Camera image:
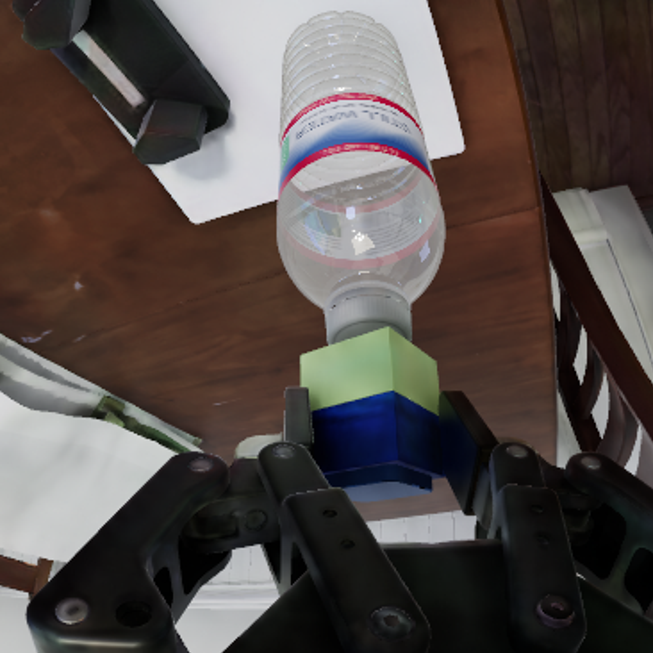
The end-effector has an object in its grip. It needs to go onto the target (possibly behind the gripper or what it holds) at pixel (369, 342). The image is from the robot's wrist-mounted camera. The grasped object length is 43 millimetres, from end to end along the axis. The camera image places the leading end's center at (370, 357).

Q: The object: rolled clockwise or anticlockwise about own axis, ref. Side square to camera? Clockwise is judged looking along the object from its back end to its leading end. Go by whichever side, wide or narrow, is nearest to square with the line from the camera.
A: anticlockwise
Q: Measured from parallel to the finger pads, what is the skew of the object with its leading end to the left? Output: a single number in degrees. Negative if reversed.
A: 0
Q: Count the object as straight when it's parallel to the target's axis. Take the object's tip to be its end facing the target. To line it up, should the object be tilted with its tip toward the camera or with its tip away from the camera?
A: Tilt it 8° with its tip away from the camera.
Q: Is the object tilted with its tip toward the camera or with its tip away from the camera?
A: It's tilted 8° with its tip toward the camera.
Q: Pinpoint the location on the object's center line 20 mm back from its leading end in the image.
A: (373, 418)
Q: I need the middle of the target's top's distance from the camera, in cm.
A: 17.9 cm
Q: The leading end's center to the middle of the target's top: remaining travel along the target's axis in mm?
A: 6 mm
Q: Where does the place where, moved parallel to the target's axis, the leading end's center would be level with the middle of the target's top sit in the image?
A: (369, 343)
